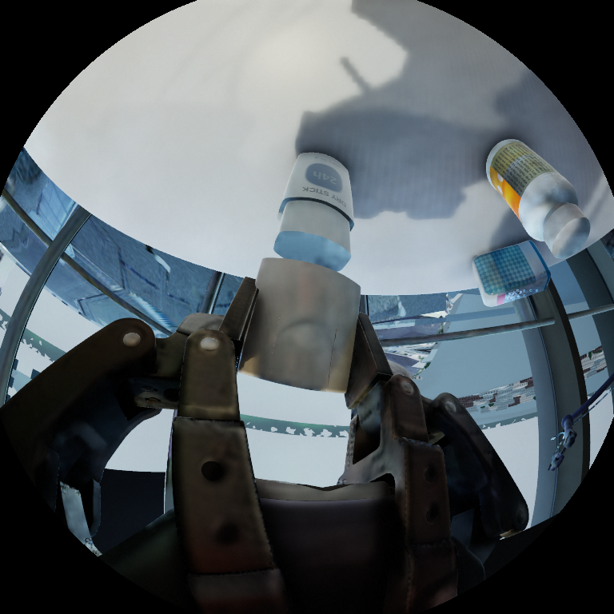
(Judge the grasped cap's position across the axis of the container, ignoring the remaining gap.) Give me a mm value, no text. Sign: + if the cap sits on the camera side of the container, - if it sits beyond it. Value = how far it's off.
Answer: 5.0
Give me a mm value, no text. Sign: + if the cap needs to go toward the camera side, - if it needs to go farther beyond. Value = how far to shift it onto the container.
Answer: -5.0
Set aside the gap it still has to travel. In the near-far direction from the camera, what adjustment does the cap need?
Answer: Move it farther from the camera.
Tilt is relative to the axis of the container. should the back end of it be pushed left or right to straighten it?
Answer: right
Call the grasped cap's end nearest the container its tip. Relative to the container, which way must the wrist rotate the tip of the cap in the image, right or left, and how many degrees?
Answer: Left, 4.6 degrees
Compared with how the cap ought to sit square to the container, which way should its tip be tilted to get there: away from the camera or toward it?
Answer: Away from the camera
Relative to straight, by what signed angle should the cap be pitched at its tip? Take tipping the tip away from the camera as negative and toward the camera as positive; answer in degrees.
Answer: -11.3°
